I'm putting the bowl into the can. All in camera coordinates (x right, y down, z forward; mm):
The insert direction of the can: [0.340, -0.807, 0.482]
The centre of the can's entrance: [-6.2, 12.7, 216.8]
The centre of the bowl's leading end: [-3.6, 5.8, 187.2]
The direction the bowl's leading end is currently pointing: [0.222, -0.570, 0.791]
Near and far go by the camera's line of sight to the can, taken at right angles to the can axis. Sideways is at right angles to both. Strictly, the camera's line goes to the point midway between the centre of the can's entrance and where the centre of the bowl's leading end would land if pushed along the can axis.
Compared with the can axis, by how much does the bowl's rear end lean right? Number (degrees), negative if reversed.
1
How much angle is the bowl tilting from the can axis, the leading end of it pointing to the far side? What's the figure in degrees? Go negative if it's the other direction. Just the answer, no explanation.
23
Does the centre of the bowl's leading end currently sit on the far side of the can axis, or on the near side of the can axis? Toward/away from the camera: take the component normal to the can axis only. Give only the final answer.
near side
